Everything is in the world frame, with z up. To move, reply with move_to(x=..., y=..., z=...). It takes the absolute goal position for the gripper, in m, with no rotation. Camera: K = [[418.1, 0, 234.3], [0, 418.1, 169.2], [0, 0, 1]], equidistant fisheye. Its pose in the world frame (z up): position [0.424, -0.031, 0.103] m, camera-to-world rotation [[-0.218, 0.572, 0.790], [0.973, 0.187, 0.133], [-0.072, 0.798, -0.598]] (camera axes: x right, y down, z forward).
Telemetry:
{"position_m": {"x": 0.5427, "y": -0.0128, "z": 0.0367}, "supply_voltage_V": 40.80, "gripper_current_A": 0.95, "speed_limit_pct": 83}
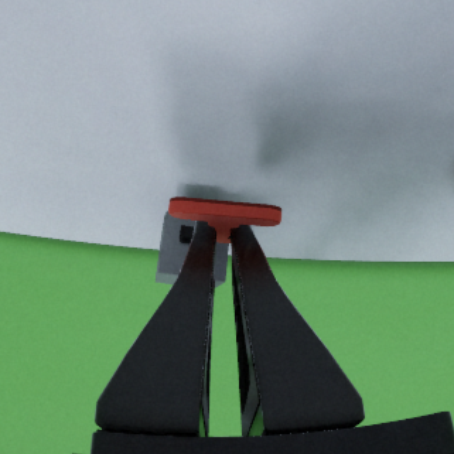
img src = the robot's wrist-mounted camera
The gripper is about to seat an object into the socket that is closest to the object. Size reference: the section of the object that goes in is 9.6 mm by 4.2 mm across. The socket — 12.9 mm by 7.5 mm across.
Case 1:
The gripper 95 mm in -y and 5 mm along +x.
move_to(x=0.5477, y=-0.1078, z=0.0367)
